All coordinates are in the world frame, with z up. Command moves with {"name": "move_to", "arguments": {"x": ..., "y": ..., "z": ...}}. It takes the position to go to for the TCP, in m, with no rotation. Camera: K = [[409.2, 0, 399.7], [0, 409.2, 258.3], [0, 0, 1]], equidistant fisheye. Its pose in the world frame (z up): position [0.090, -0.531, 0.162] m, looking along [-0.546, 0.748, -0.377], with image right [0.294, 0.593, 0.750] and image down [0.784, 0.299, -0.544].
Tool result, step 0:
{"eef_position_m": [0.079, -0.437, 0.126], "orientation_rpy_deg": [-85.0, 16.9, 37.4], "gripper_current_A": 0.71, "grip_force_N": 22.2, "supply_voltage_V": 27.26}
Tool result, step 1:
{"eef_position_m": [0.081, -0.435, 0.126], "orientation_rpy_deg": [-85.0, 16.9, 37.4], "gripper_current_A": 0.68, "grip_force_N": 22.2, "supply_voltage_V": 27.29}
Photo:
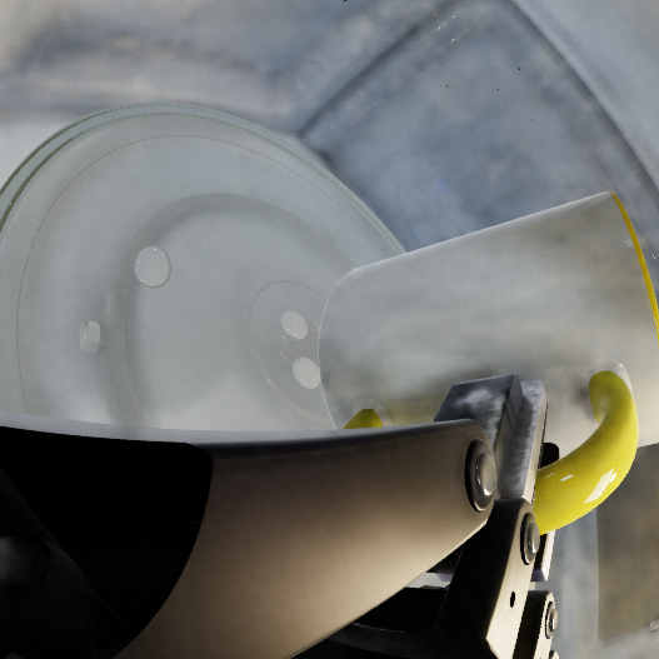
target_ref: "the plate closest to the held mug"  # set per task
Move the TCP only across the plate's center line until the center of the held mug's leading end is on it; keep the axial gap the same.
{"name": "move_to", "arguments": {"x": 0.060, "y": -0.443, "z": 0.126}}
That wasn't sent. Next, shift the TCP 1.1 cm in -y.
{"name": "move_to", "arguments": {"x": 0.081, "y": -0.446, "z": 0.126}}
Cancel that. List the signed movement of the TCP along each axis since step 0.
[0.002, 0.002, 0.000]
